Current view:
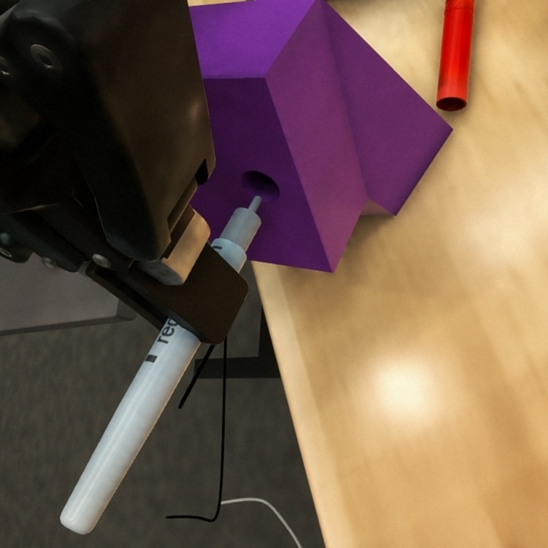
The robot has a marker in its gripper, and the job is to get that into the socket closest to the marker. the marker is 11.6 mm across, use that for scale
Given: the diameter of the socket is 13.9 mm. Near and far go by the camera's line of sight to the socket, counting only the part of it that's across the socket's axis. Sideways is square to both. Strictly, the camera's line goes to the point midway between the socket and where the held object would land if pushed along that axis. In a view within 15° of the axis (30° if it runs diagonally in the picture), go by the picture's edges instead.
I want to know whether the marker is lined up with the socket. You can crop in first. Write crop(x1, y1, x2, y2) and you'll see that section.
crop(190, 150, 310, 270)
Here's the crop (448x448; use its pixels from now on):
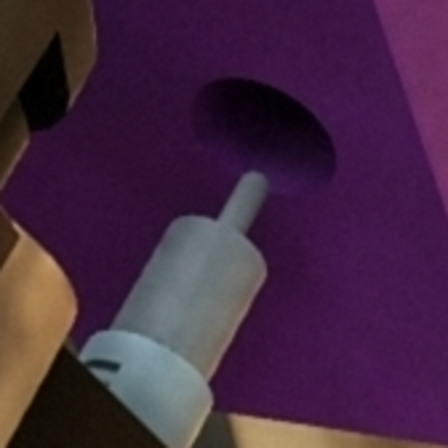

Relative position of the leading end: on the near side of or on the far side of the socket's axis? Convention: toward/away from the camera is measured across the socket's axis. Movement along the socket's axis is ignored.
Far side

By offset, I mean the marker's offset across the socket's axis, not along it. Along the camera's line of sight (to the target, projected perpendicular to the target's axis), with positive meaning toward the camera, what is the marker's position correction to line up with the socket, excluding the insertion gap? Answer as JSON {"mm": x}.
{"mm": 2.4}

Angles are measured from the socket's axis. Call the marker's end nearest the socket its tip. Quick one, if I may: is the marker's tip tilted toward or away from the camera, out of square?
Toward
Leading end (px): (260, 175)
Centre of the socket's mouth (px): (263, 138)
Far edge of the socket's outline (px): (239, 179)
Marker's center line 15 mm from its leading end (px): (187, 306)
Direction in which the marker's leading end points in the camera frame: [0.40, -0.79, 0.46]
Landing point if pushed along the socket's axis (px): (268, 160)
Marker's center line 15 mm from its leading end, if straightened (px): (187, 301)
